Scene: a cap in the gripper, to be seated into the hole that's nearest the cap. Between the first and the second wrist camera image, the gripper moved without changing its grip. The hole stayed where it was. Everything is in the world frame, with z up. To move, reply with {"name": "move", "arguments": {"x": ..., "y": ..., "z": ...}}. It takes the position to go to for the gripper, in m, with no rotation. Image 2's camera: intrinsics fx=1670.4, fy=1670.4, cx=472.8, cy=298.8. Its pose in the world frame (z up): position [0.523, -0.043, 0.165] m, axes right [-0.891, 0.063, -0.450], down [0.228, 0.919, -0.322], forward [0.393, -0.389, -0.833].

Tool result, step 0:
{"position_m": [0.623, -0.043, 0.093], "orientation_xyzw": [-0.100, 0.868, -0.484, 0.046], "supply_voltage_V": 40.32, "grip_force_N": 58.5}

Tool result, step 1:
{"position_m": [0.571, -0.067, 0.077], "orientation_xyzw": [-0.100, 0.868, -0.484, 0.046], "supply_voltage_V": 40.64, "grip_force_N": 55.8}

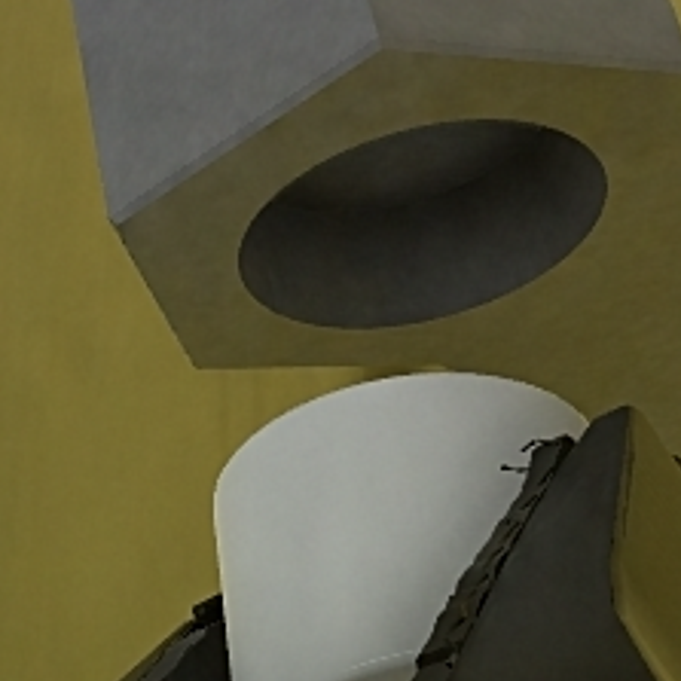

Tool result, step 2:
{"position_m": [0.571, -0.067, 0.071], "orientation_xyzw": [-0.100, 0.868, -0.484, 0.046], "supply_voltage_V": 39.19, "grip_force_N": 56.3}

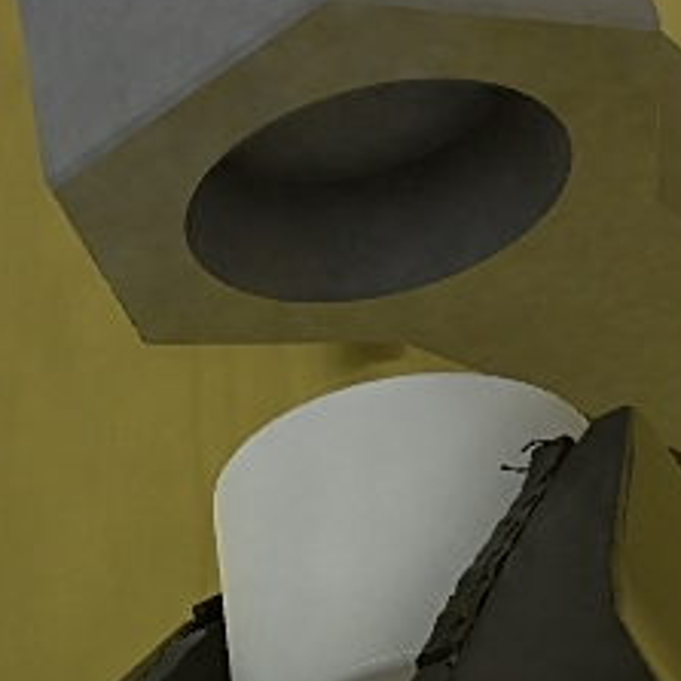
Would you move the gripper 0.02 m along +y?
{"name": "move", "arguments": {"x": 0.571, "y": -0.047, "z": 0.071}}
